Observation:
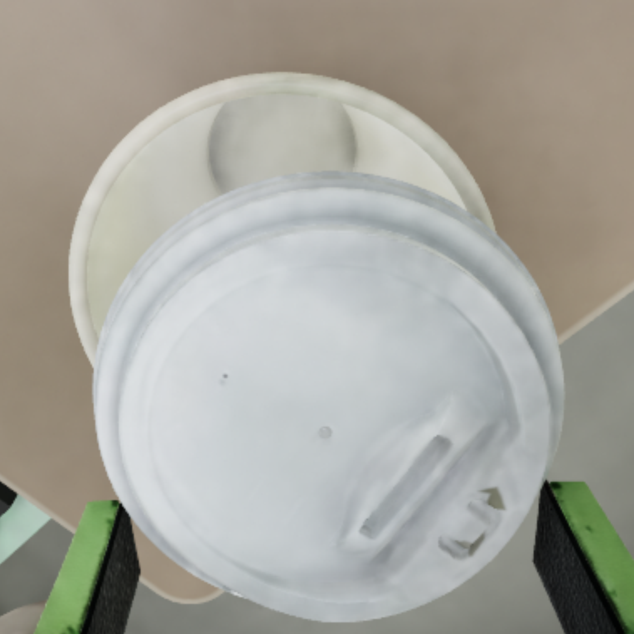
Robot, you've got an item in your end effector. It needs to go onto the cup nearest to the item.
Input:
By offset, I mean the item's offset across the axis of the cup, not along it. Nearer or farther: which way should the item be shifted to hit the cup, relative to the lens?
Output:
Nearer

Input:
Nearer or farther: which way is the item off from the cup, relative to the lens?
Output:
Farther

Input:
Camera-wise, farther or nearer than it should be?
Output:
Farther

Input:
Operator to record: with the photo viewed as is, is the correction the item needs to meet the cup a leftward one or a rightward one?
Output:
Leftward

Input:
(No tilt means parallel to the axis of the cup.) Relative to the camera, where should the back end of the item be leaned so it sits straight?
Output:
Away from the camera

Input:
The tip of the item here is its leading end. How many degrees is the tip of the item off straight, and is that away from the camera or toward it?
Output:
5°, away from the camera
